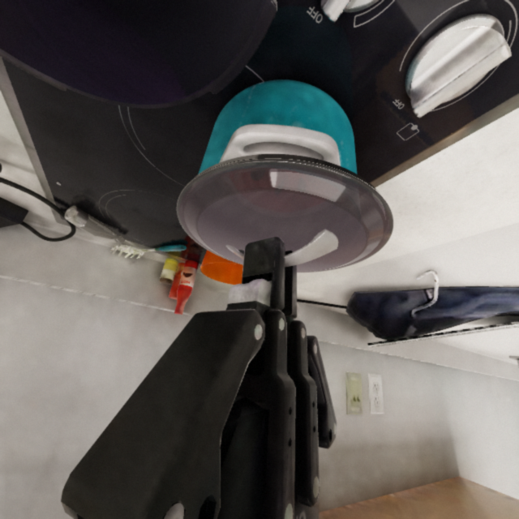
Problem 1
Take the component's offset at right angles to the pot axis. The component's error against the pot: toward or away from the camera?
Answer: Toward

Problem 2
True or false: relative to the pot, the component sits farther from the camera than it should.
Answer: False

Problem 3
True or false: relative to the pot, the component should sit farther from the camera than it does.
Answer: True

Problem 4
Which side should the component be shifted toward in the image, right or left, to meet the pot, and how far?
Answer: Left, 6.4 mm
